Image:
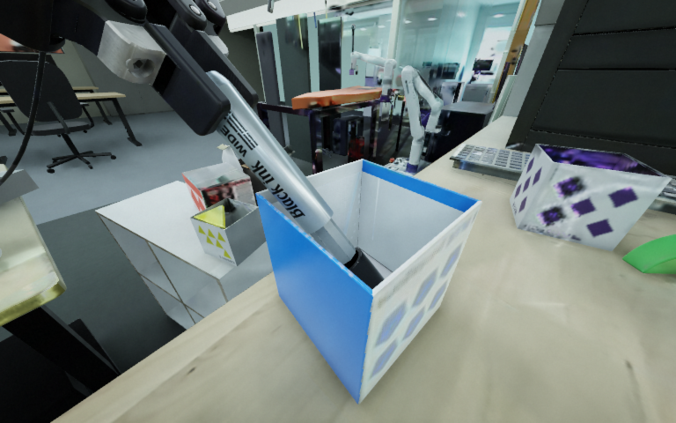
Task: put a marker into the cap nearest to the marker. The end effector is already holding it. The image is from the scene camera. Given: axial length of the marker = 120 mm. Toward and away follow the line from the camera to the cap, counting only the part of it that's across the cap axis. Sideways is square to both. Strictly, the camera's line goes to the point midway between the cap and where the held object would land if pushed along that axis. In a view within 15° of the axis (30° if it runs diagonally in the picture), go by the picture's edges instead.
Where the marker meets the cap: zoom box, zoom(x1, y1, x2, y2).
zoom(280, 180, 380, 280)
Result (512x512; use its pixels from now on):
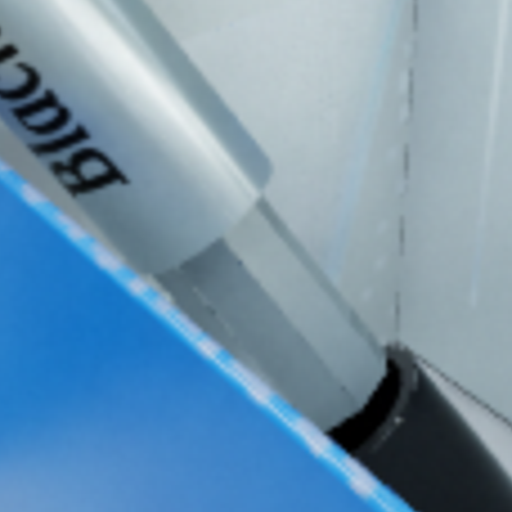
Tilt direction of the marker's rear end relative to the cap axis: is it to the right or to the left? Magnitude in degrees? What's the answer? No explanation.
Right, 1°
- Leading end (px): [335, 389]
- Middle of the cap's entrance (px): [344, 410]
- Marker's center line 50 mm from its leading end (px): [83, 86]
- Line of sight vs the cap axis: 60°
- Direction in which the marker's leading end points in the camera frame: [0.58, 0.75, 0.31]
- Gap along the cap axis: 2 mm
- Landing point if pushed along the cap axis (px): [346, 402]
